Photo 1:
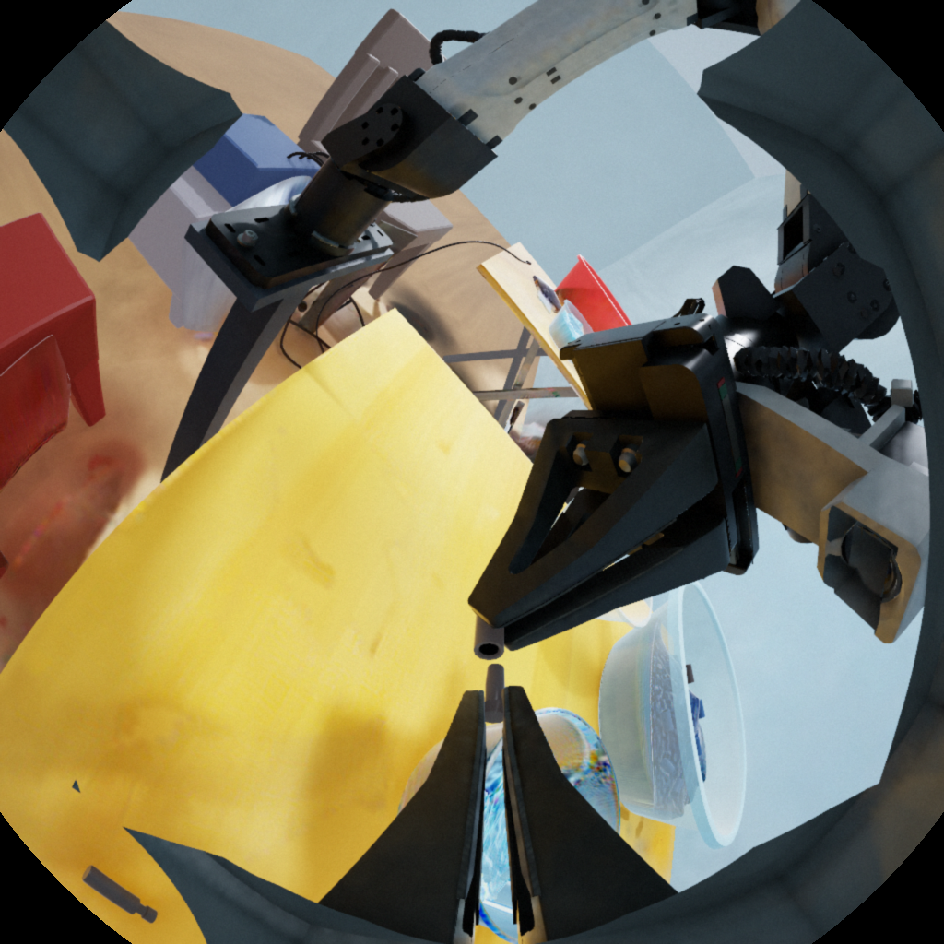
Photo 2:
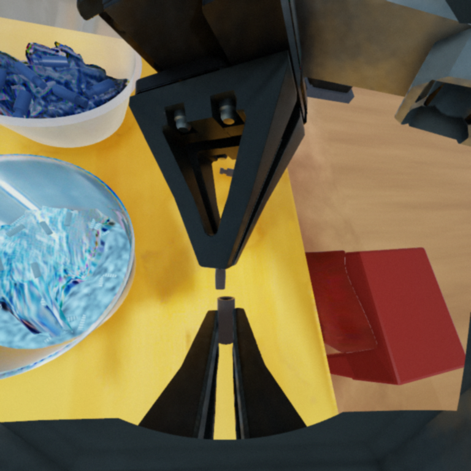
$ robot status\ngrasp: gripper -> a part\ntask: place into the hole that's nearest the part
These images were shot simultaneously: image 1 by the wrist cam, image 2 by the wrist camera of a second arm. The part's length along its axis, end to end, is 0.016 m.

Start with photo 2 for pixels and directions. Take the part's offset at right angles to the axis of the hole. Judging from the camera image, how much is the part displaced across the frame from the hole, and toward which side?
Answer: 2.9 mm toward the left
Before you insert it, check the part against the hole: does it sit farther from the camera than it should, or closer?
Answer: Closer
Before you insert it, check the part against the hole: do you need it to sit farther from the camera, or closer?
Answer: Farther
